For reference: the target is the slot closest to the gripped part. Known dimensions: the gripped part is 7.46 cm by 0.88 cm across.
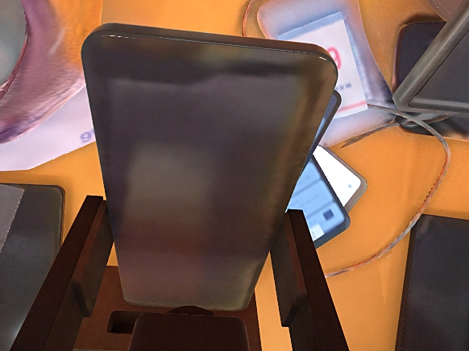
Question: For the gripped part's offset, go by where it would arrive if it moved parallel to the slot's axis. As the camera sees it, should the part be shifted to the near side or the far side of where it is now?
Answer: the near side
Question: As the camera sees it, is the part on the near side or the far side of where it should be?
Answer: the far side
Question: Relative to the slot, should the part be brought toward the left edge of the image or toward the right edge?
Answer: It should be brought toward the left edge.
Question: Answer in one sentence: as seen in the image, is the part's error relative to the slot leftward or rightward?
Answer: Its error is rightward.
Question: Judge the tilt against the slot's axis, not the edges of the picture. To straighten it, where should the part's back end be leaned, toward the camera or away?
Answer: It should be leaned away from the camera.
